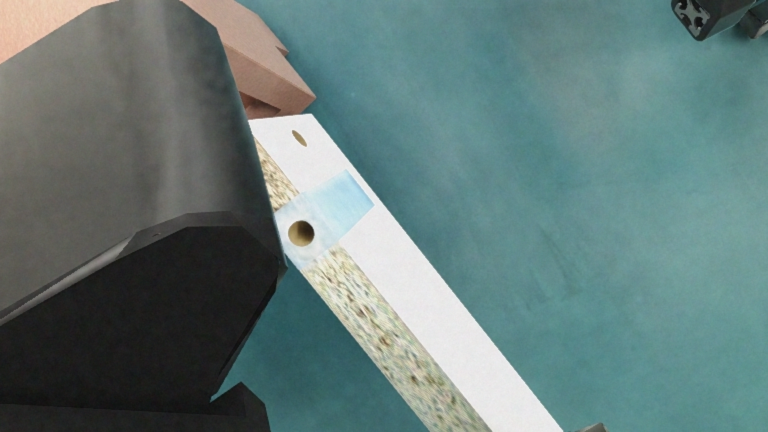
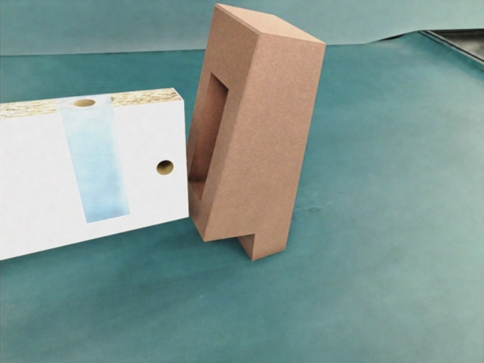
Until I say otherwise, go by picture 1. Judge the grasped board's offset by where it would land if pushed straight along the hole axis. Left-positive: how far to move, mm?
7 mm
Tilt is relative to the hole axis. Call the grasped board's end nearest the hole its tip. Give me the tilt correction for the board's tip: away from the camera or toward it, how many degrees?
Away from the camera, 10.8°
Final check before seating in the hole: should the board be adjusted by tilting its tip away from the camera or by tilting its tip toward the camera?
It should be adjusted by tilting its tip 10.8° away from the camera.
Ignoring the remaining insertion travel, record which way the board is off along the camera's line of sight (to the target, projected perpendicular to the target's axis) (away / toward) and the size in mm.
Away, 2 mm
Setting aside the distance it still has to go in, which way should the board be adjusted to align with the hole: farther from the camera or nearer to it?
Nearer
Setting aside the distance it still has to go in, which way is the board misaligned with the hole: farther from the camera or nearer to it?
Farther
